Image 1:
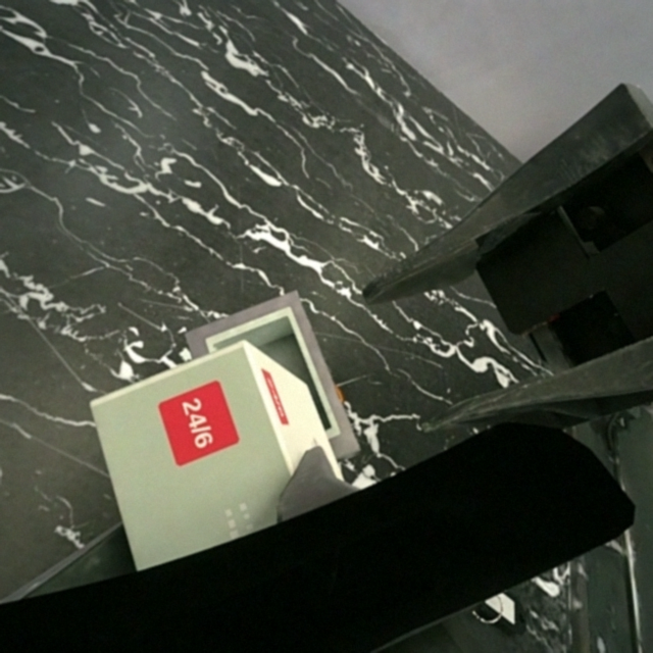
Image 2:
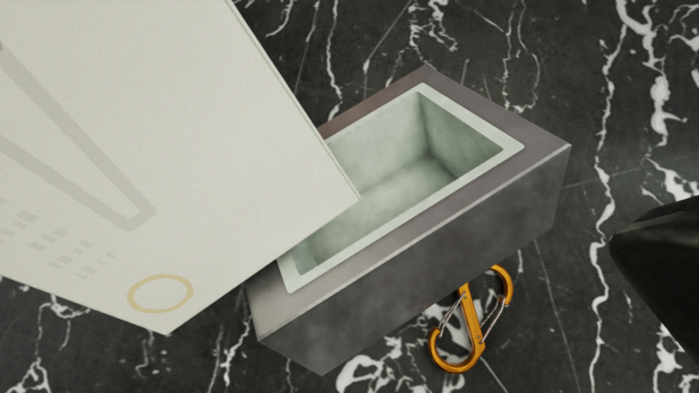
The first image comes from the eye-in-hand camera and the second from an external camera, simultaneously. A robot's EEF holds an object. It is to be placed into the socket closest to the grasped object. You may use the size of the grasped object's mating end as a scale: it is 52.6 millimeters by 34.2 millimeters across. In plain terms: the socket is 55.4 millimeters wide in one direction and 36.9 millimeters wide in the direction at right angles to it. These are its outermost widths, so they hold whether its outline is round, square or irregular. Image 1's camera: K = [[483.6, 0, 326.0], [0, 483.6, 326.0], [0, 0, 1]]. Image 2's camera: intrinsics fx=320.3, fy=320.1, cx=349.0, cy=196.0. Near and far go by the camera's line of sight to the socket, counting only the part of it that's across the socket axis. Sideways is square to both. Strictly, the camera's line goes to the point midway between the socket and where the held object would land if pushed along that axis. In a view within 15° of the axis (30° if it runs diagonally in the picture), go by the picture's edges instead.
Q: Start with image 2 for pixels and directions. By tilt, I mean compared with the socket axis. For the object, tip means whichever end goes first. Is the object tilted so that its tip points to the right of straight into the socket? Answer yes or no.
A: yes
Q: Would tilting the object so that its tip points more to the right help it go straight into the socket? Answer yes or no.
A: no
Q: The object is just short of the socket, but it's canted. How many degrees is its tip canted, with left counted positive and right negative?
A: -5°
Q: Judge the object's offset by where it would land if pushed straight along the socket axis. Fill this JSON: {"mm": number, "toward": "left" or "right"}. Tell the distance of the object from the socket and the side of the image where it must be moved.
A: {"mm": 32.8, "toward": "right"}
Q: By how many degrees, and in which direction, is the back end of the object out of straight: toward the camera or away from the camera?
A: 3°, away from the camera
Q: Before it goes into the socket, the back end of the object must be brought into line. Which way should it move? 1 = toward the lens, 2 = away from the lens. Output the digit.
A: 1
